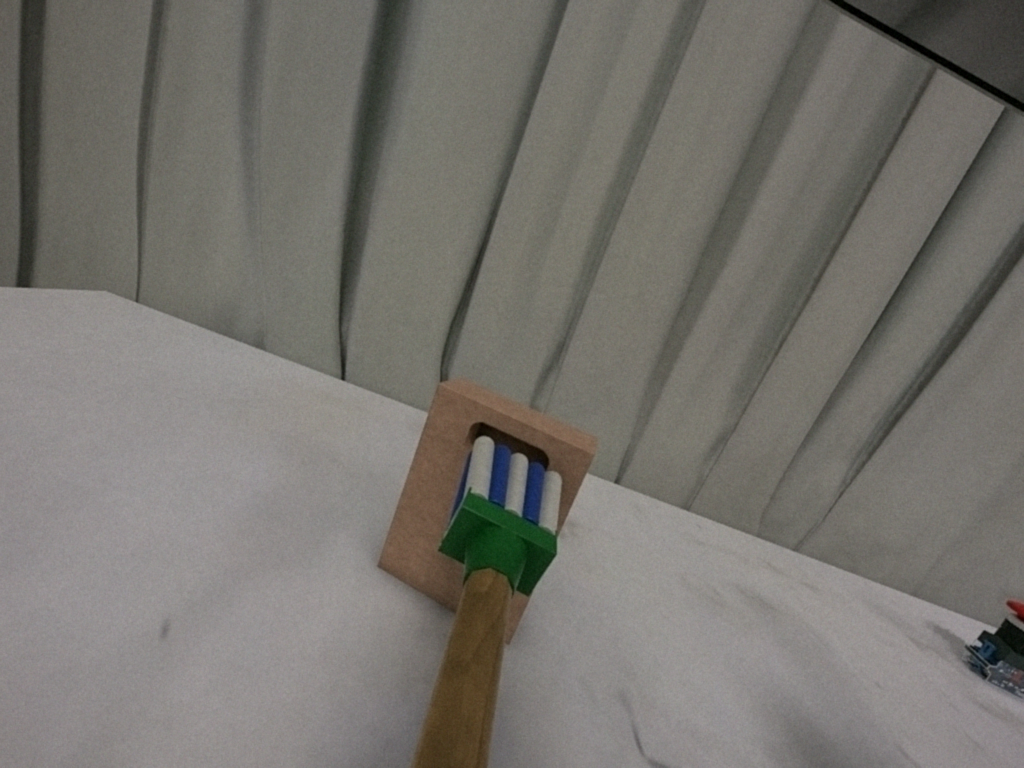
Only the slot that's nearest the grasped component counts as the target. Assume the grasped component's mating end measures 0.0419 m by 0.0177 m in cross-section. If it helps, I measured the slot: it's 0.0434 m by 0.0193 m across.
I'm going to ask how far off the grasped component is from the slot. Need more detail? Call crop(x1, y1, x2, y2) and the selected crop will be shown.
crop(270, 248, 790, 768)
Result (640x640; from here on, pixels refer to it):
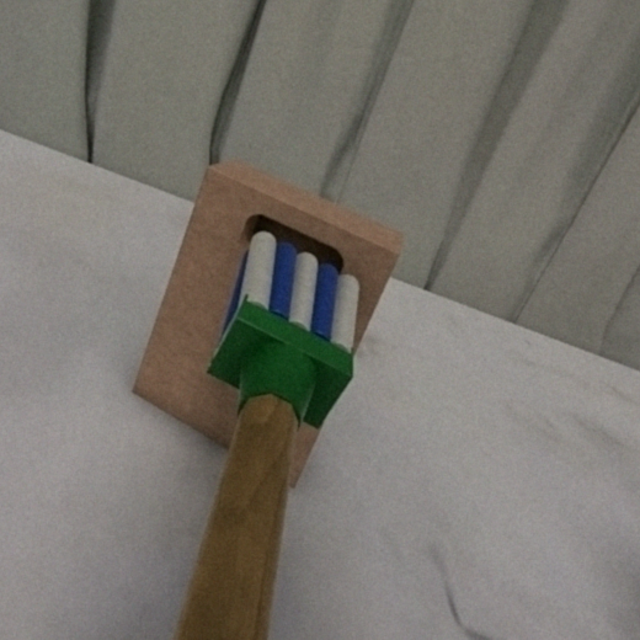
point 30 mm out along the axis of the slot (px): (264, 277)
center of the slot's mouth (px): (290, 252)

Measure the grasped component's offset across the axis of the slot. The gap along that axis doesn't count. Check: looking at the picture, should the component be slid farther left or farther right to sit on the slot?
Farther left

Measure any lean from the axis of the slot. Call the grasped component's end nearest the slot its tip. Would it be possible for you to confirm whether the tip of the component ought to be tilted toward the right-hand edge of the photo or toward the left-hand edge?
It ought to be tilted toward the right-hand edge.

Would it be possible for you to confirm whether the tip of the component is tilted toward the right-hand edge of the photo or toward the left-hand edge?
It is tilted toward the left-hand edge.
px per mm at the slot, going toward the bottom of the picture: 2.4
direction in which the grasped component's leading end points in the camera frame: [0.11, -0.27, 0.96]

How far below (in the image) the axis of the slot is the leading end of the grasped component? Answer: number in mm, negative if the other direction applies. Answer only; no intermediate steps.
0.3

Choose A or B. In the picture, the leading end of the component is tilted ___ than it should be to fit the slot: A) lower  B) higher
B

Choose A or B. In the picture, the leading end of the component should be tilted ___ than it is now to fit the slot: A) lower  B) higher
A
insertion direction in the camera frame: [0.27, -0.11, 0.96]

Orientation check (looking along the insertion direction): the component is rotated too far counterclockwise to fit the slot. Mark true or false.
False
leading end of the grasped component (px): (301, 271)
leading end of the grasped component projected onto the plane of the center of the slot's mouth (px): (313, 254)
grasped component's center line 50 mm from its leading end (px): (280, 366)

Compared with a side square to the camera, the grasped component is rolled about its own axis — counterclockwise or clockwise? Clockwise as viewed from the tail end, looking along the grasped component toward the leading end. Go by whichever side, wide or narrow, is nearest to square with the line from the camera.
clockwise
